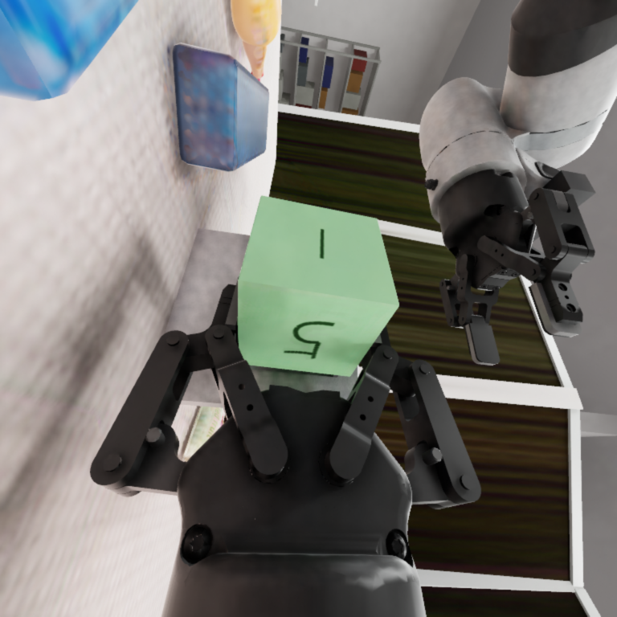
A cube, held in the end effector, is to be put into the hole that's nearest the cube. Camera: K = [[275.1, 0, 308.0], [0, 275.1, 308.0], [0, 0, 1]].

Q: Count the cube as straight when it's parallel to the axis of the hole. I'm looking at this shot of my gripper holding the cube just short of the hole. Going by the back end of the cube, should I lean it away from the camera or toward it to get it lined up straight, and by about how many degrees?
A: Toward the camera, 14°
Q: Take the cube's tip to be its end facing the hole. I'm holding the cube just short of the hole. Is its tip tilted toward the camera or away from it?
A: Toward the camera.
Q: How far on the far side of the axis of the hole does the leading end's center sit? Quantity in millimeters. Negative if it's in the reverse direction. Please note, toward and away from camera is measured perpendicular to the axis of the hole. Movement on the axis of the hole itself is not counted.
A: -4
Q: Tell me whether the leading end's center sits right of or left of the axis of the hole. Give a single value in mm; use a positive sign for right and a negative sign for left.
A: 5
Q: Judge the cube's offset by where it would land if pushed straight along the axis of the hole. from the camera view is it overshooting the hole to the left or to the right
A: to the right
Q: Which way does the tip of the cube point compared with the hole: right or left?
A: Left
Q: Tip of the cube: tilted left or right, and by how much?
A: Left by 2°
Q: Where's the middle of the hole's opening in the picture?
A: [290, 324]
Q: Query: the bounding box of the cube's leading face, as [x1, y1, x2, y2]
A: [236, 281, 350, 377]
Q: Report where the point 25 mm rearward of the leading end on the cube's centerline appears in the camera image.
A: [304, 301]
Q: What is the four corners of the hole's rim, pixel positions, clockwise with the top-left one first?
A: [249, 277], [338, 288], [337, 377], [232, 367]
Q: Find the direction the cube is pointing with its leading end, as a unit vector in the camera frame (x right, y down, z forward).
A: [-0.20, 0.63, 0.75]
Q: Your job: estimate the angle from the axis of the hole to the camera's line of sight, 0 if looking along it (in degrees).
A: 24
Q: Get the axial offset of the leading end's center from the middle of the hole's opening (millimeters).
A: 11
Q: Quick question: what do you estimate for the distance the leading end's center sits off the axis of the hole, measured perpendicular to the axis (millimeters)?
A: 6
